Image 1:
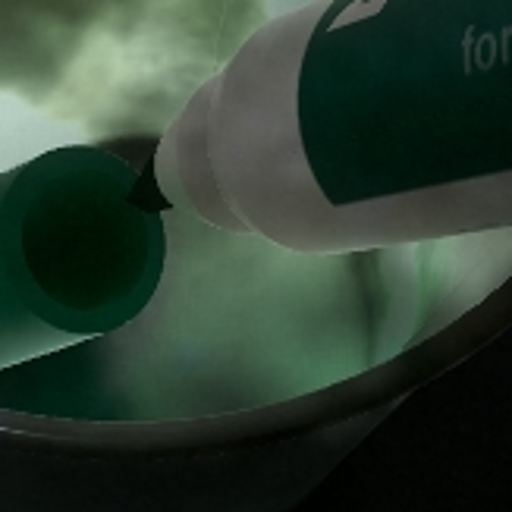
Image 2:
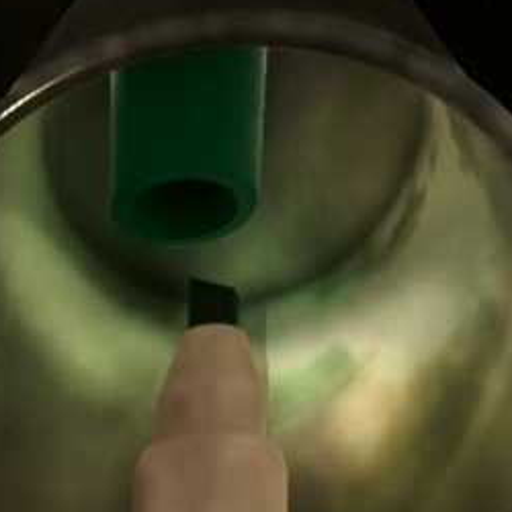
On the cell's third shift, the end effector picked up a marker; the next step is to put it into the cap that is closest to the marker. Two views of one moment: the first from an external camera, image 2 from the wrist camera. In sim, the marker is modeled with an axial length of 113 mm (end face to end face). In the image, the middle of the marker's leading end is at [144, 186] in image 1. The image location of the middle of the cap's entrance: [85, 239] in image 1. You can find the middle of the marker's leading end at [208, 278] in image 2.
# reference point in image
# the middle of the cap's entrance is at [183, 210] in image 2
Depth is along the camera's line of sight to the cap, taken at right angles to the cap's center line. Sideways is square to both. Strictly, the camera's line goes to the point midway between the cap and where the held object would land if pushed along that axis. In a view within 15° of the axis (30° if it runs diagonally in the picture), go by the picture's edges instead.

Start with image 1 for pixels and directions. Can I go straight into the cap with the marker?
No. Swing the marker's rear end 4° toward the top of the picture, pivoting on its leading end. Move the marker 2.4 mm toward the bottom of the picture and 1.9 mm to the near side. Then push it straight in.
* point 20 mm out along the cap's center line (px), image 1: [209, 195]
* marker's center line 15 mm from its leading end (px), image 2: [205, 413]
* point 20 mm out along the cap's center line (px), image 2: [181, 383]
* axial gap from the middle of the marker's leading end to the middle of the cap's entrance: 8.7 mm
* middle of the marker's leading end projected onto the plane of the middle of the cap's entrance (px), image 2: [209, 203]
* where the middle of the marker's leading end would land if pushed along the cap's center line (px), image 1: [94, 206]
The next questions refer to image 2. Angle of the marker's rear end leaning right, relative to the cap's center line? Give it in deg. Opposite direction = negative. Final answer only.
-1
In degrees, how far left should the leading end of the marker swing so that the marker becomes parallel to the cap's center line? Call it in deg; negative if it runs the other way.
1
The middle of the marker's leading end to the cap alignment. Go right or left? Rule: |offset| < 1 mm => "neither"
left
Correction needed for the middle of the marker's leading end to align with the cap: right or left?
left
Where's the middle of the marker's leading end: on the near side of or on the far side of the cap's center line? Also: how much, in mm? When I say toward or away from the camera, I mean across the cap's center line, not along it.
near side, 1.1 mm
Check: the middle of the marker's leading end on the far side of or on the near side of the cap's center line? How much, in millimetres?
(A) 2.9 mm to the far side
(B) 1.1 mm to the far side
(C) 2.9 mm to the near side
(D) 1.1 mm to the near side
D
